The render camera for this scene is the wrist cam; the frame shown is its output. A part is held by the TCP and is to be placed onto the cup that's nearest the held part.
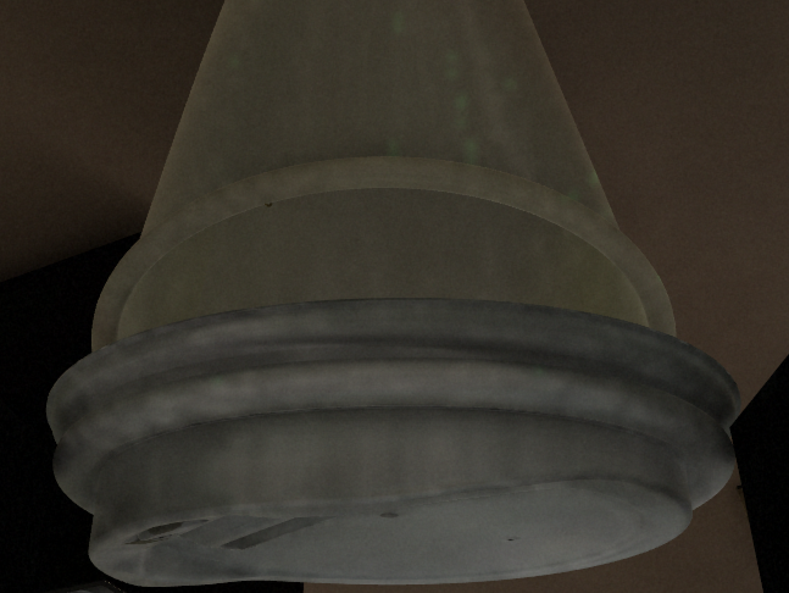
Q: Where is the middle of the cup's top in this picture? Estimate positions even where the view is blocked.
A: (382, 388)
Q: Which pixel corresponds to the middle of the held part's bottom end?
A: (388, 439)
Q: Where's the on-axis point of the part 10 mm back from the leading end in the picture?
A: (390, 512)
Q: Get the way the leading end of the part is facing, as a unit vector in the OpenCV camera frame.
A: [0.00, -0.87, 0.50]
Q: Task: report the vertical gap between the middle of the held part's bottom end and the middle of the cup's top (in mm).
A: 12.7 mm
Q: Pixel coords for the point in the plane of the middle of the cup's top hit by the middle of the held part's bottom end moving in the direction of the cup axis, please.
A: (386, 367)
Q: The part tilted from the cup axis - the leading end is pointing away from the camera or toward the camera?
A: toward
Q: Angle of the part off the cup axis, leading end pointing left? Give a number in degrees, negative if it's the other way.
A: 0
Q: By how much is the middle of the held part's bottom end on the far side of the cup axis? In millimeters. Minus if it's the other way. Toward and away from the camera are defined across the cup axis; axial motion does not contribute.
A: -5.6
